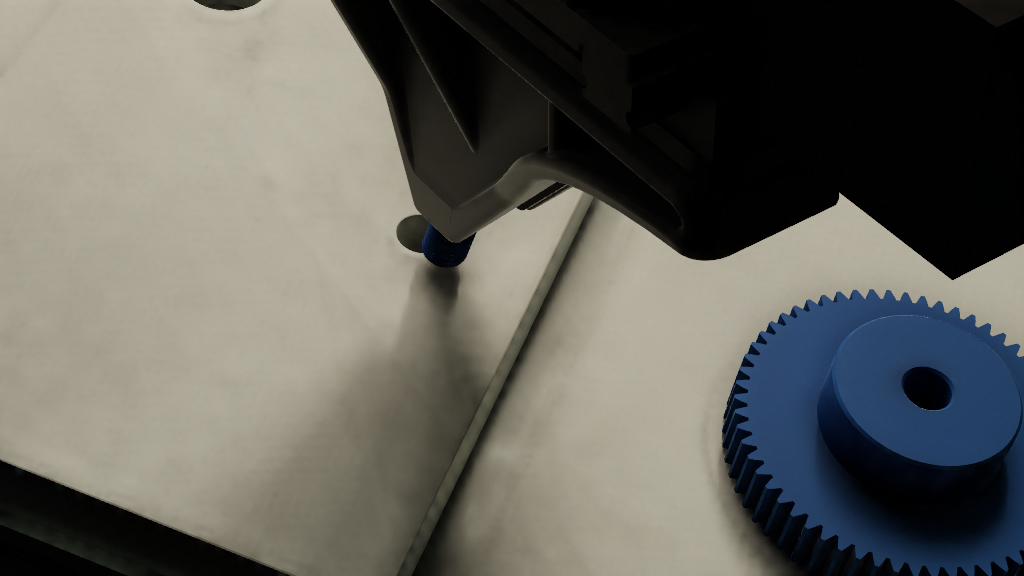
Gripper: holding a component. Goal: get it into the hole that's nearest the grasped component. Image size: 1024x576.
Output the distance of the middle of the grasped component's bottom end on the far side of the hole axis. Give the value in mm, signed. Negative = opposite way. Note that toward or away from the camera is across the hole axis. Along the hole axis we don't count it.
-5.6
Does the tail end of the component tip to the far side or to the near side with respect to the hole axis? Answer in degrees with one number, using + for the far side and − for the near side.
-7
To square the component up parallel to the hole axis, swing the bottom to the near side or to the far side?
near side
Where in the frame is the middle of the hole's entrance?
(421,233)
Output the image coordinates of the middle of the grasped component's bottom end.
(444,249)
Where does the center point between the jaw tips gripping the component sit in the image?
(479,208)
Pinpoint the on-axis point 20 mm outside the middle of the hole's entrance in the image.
(434,155)
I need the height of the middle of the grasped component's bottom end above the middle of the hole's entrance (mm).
3.2
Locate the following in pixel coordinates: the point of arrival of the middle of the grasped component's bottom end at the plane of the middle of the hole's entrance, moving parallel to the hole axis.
(442,261)
